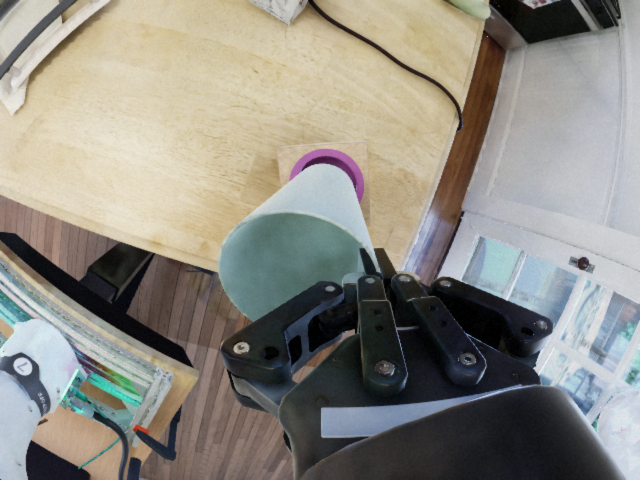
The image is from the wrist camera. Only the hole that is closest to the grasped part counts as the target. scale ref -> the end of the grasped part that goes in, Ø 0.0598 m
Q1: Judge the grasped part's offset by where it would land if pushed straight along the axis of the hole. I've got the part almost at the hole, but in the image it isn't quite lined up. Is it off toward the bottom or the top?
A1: top
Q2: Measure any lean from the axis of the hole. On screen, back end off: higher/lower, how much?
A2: Lower, 9°
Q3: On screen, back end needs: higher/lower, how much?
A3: Higher, 9°
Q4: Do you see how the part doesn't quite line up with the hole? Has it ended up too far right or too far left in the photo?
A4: It's ended up too far right.
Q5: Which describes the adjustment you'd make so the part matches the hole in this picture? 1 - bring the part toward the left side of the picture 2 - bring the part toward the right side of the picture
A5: 1
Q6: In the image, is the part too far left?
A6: No
